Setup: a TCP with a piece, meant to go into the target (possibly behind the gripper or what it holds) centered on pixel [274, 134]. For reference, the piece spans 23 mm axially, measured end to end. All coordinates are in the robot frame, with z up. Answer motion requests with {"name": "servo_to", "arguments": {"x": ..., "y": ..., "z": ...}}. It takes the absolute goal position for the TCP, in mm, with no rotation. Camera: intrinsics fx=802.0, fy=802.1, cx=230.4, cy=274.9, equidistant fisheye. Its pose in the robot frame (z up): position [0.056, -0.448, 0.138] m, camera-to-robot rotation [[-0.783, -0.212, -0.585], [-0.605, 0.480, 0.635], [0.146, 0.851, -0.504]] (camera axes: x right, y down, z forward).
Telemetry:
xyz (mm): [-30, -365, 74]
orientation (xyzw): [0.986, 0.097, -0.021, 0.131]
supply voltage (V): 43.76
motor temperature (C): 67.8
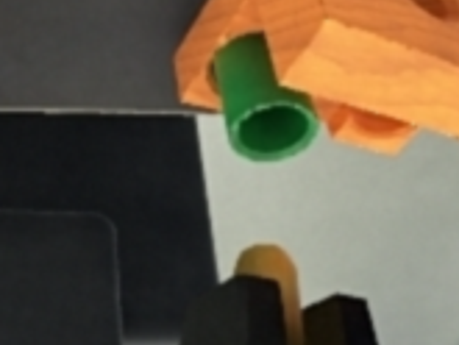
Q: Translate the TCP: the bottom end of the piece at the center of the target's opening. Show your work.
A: Now at [-30, -365, 74]
Move by [-4, -6, -25]
x: -30 - 4 = -34
y: -365 - 6 = -371
z: 74 - 25 = 49
Answer: {"name": "servo_to", "arguments": {"x": -34, "y": -371, "z": 49}}
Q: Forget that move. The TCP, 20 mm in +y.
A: {"name": "servo_to", "arguments": {"x": -30, "y": -345, "z": 74}}
